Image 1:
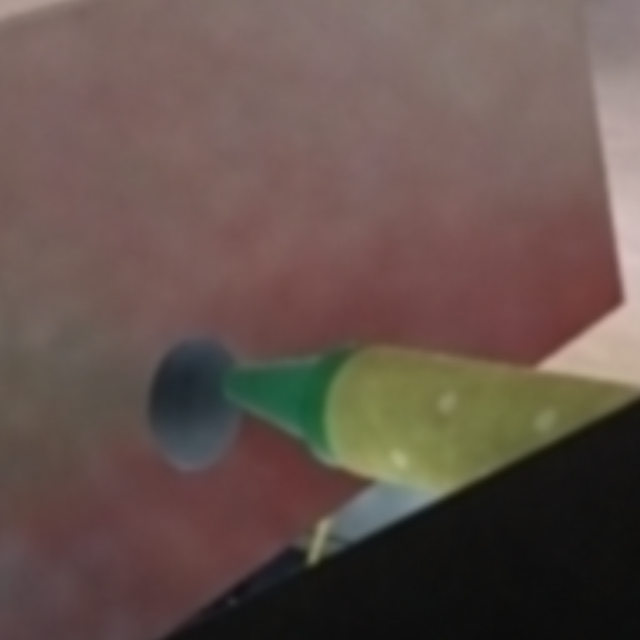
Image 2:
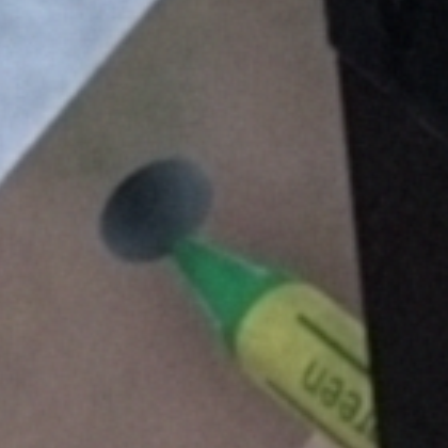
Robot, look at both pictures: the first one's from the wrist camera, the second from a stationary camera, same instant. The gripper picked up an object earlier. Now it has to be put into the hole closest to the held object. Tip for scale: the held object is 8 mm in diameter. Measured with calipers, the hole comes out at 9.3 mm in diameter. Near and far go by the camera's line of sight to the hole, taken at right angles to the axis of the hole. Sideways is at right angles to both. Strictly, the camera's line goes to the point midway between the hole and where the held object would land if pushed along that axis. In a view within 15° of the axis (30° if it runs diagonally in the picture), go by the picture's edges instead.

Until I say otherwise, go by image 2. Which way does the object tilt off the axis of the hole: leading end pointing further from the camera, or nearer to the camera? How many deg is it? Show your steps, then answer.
If it were straight, the object would be seen about 45° from end-on
It's seen about 43° from end-on
Its tail end leans 45 - 43 = 2° nearer to the camera, so its leading end points further from the camera
Final answer: 2° further

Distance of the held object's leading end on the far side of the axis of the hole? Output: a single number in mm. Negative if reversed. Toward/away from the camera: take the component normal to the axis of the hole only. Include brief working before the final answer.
Image 2: leading end at x=180, y=248, hole at x=156, y=211
Image 1: leading end at x=231, y=382, hole at x=197, y=403
Let g be the gap along the axis, d the offset away from image 2's camera, and s the offset to the right in image 2
s ≈ -0.3 mm
In image 2 it looks 3.3 mm out along the axis: 0.7 g + 0.71 d = 3.3
In image 1 it looks -1.7 mm across the axis (down is positive): -0.98 d + 0.21 s = -1.7
Solving: g = 3.0 mm, d = 1.7 mm
Final answer: 1.7
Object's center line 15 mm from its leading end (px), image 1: x=384, y=412
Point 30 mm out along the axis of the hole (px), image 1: x=574, y=443
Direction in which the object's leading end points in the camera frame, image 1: [-0.67, -0.10, 0.74]
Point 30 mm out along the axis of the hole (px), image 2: x=339, y=442
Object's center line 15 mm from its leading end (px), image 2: x=290, y=338
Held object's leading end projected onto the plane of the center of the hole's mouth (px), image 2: x=162, y=225
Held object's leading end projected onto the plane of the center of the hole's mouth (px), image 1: x=199, y=379
